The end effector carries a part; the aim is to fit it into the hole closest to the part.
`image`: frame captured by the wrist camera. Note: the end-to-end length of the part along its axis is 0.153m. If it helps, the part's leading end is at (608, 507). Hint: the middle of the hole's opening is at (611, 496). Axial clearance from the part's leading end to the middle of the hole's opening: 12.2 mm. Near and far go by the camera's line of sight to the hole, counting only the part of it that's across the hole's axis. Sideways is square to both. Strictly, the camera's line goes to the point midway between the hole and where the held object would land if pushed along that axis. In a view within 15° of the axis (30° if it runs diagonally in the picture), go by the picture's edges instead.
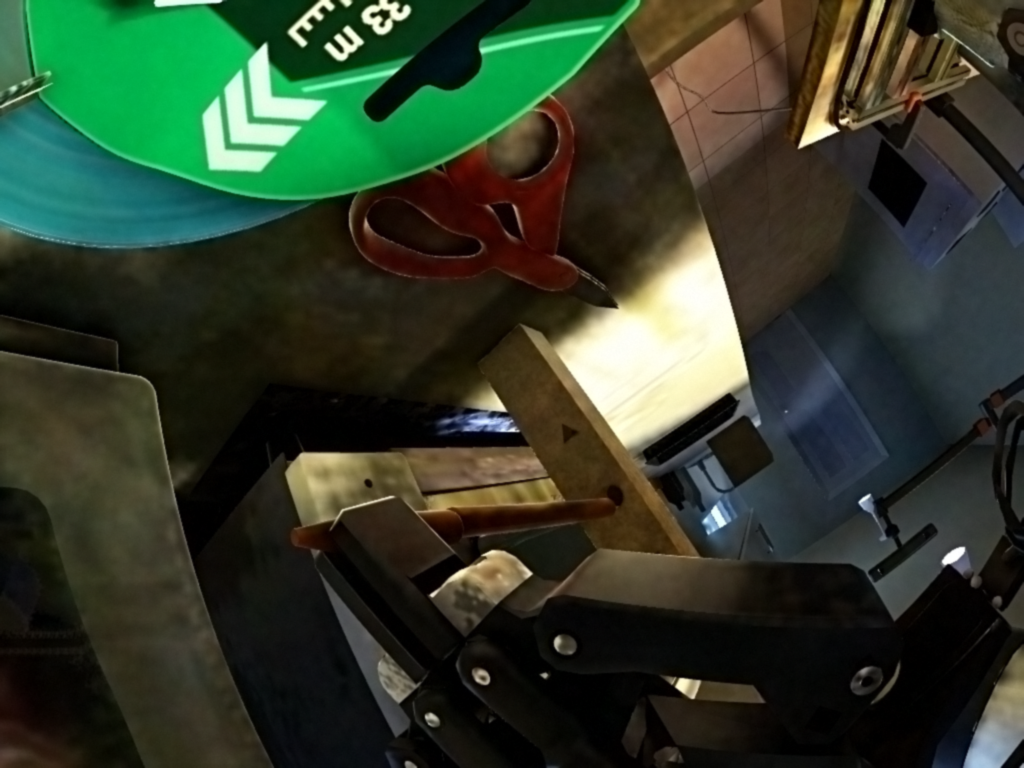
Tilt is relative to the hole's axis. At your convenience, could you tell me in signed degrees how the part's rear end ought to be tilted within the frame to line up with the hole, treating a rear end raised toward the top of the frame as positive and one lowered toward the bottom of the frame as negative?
-6°

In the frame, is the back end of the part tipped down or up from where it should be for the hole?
up

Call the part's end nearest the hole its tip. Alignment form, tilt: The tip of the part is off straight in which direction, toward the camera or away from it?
The tip is off straight by 4° toward the camera.

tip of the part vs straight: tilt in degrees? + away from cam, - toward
-4°

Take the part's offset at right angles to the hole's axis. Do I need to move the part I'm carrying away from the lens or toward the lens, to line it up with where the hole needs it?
I need to move it away from the lens.

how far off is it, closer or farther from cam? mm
closer, 1.1 mm

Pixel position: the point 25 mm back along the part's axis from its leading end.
(583, 511)

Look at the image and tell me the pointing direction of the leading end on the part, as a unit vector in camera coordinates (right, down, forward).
[0.59, 0.17, 0.79]

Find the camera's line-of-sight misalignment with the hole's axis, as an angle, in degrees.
20

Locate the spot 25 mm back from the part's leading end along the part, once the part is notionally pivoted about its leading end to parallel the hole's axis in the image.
(588, 516)

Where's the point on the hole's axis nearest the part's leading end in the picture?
(602, 499)

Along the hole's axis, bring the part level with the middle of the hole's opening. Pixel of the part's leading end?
(616, 504)

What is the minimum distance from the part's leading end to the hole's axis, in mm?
4.7

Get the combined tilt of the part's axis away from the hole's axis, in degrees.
7
